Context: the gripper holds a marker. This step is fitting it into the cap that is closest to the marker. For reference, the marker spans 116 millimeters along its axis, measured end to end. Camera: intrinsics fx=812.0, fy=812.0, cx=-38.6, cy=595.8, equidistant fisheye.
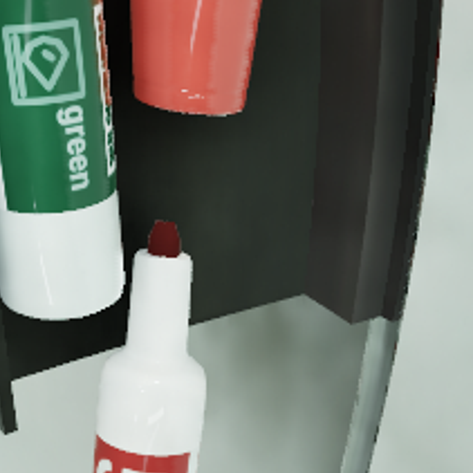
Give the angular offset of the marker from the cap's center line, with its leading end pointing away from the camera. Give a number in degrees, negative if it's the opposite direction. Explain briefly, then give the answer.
Leading end at (165, 221)
30 mm back along its center line: (151, 404)
If it were straight, that would be at (149, 386)
The difference has a component of 21.4 px toward the camera
At about 3.29 px/mm, that's 21.4 / 3.29 = 6.5 mm
Its rear end leans asin(6.5 / 30) = 13° that way, so its leading end points away from the camera
Final answer: 13

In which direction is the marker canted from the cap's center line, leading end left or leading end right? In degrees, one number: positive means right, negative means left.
-1

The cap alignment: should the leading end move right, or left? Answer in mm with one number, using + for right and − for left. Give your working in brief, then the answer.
Leading end at (165, 221), cap at (188, 101)
Gap along the axis ≈ 18.8 mm
Pushed straight in, it lands at (174, 101)
Its miss has a component of 14.2 px left
Scale that way ≈ 7.2 px/mm
Offset = 14.2 / 7.2 = 2.0 mm
Final answer: 2.0
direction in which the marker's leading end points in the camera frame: [-0.02, -0.81, -0.58]
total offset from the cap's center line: 2.3 mm
